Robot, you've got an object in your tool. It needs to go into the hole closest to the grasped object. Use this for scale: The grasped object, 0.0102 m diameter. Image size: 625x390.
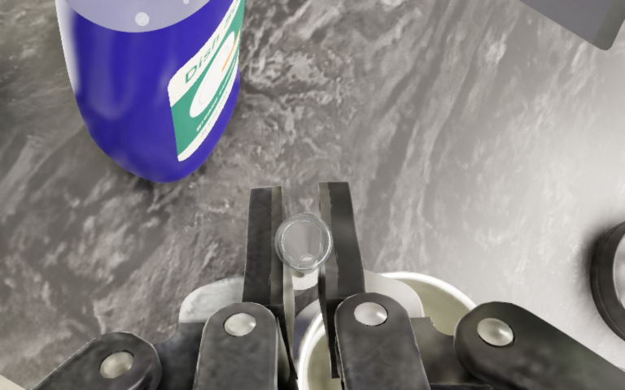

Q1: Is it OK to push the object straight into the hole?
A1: No. Swing the object's back end 8.5° right and 6.7° up in the image, pivoting on its leading end. Move the object 3 mm left. Then push it straight in.
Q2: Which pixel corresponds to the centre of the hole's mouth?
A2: (299, 264)
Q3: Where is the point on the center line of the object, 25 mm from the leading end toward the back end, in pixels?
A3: (307, 262)
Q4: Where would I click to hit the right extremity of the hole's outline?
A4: (312, 264)
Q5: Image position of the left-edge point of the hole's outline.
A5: (286, 264)
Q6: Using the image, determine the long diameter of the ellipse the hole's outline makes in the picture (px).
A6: 26
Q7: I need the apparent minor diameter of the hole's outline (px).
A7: 26
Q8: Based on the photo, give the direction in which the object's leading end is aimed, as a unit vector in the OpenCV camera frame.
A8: [0.00, 0.13, 0.99]
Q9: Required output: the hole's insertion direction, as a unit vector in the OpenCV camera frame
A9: [-0.15, 0.24, 0.96]
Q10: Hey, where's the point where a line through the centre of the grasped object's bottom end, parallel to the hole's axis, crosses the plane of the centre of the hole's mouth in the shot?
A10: (306, 264)
